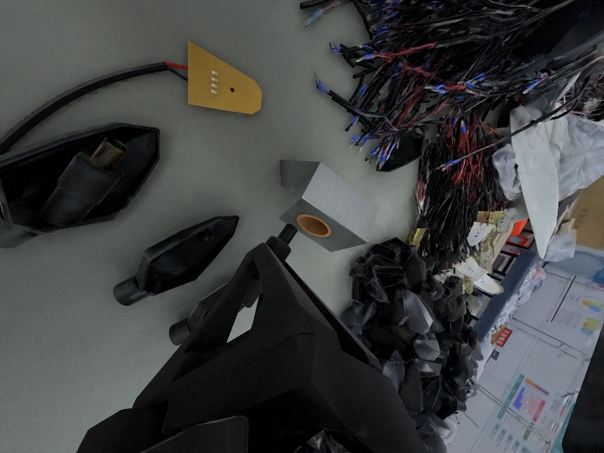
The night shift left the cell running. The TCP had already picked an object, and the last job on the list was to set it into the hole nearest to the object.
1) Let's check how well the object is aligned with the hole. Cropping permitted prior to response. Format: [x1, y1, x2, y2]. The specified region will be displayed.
[230, 170, 370, 310]
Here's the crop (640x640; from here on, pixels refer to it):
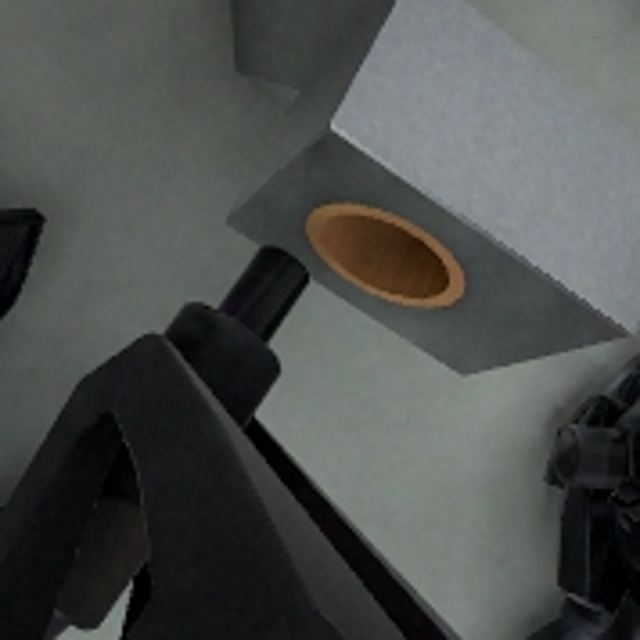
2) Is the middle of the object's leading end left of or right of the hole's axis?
left
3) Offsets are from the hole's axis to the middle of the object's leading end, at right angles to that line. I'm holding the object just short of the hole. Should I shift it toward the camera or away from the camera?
I should shift it toward the camera.
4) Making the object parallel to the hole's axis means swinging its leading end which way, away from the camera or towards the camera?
away
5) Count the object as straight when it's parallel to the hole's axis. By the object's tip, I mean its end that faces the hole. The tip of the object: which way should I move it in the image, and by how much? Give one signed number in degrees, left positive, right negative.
7°
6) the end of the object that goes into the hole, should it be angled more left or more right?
left
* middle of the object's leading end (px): (286, 261)
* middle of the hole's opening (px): (383, 258)
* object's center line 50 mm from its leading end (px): (81, 555)
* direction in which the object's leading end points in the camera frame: [0.53, -0.78, 0.35]
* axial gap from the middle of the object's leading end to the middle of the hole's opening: 6 mm
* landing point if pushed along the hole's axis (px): (301, 232)
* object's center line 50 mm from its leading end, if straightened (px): (121, 579)
